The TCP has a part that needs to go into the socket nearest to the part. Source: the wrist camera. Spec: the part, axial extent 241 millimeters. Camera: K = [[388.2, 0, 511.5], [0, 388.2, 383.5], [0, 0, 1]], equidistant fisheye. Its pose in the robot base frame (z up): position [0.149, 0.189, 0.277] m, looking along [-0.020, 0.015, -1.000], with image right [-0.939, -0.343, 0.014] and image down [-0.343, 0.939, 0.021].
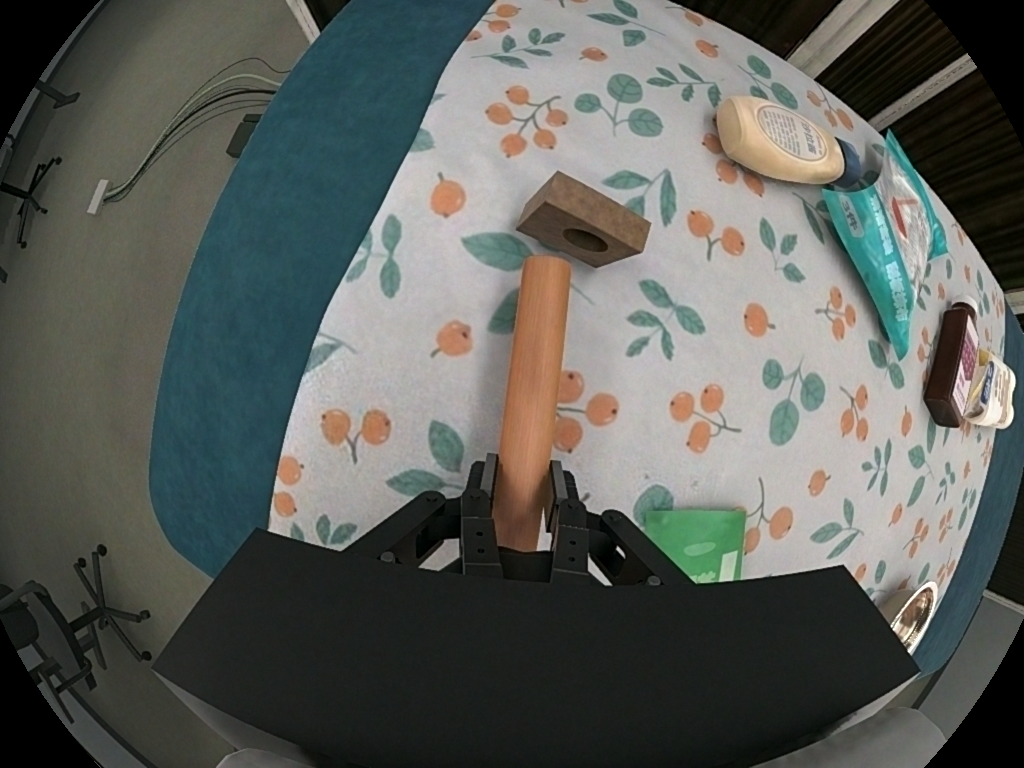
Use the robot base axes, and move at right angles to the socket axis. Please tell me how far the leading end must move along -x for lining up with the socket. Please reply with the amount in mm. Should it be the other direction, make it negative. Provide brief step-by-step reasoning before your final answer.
Move right ≈ 15.3 mm, along [-1.00, 0.00, 0.04]
Move farther from the camera ≈ 1.5 mm, along [-0.04, 0.00, -1.00]
x: 15.3 × -1.0 + 1.5 × -0.04 = -15.4 mm
Answer: 15.4

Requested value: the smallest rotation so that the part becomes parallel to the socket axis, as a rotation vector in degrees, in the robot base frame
[-2, 0, -13]

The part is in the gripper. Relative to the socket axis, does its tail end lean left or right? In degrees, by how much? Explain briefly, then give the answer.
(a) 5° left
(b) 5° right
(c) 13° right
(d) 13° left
Leading end at (547,262)
50 mm back along its center line: (537,352)
If it were straight, that would be at (516,347)
The difference has a component of 21.3 px right
At about 1.9 px/mm, that's 21.3 / 1.9 = 11.2 mm
Its tail end leans asin(11.2 / 50) = 13° that way, so its leading end points left
Answer: c

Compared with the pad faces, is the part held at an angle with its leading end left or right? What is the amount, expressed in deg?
0°

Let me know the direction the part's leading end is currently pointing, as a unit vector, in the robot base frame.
[0.22, -0.97, -0.04]

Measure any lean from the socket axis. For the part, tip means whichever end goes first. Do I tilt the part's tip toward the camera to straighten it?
Yes.

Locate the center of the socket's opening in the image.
(585,240)

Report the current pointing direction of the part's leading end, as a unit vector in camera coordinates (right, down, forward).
[0.12, -0.99, 0.02]

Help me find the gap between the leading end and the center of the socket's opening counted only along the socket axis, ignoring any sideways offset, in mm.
20.8 mm

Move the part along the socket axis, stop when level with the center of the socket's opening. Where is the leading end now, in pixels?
(559,230)

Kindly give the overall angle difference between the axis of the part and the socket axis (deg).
13°
